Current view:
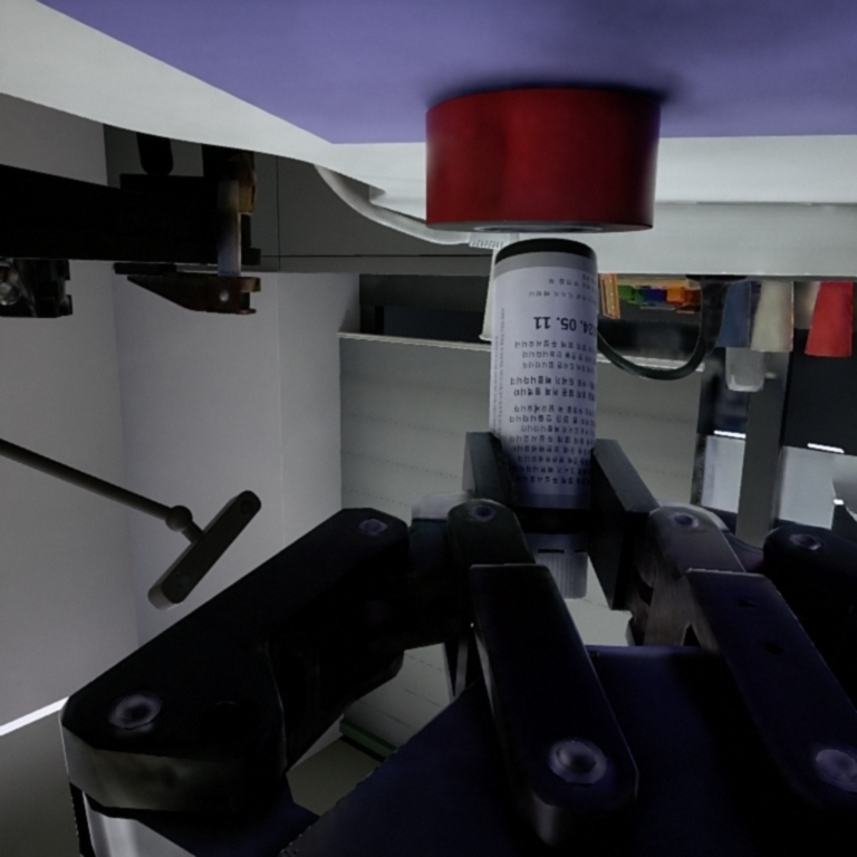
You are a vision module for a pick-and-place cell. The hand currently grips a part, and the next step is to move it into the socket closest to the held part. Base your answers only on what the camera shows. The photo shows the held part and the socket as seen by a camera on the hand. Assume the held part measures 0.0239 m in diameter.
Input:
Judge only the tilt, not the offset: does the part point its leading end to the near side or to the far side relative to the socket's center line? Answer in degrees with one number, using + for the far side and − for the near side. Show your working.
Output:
If it were straight, the part would be seen about 89° from end-on
It's seen about 70° from end-on
Its rear end leans 89 - 70 = 19° to the near side, so its leading end points to the far side
Answer: 19

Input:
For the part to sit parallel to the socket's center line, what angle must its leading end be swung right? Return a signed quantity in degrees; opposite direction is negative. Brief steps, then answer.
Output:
Leading end at (545, 253)
50 mm back along its center line: (540, 467)
If it were straight, that would be at (536, 460)
The difference has a component of 4.3 px right
At about 4.26 px/mm, that's 4.3 / 4.26 = 1.0 mm
Its rear end leans asin(1.0 / 50) = 1° that way, so its leading end points left
Answer: 1
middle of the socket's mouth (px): (537, 229)
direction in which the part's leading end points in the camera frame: [0.04, -0.99, 0.11]
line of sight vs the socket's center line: 87°
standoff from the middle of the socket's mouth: 5.5 mm
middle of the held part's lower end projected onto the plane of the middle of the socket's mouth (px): (546, 229)
